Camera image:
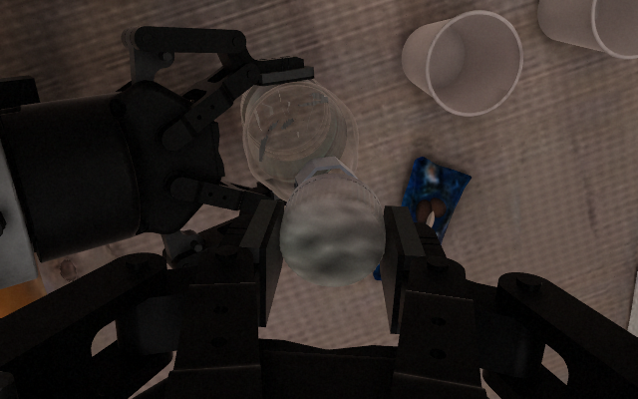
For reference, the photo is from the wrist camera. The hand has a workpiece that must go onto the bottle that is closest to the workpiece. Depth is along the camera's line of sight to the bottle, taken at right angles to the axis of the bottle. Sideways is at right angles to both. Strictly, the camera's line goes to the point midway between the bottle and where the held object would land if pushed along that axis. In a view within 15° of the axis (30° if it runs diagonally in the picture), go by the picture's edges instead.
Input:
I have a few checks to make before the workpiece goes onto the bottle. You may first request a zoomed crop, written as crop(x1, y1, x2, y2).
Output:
crop(210, 100, 420, 310)
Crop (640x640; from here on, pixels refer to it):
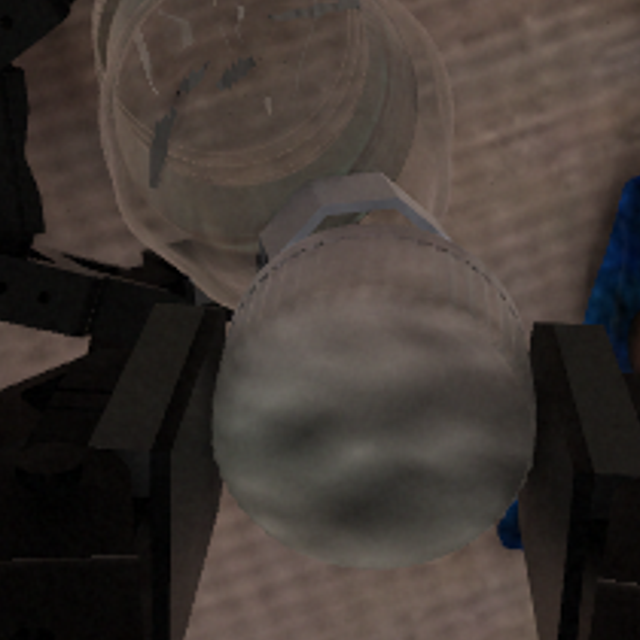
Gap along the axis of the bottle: 40.8 mm
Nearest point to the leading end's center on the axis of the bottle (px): (431, 411)
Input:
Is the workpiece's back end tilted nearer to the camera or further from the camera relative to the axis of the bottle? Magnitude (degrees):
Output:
Further, 1°
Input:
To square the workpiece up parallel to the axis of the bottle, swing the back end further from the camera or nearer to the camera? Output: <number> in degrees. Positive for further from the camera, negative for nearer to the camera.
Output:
-1
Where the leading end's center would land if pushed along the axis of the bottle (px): (320, 246)
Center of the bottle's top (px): (365, 290)
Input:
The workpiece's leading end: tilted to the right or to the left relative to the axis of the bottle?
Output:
Right
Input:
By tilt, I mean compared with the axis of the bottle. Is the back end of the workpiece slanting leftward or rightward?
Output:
It slants leftward.
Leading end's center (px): (376, 359)
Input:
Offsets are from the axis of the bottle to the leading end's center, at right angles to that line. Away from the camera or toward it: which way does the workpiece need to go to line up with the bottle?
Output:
away
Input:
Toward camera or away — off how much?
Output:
8.3 mm toward the camera.
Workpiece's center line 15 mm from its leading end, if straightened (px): (404, 415)
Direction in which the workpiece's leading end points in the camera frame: [0.05, -0.43, 0.90]
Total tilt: 13°
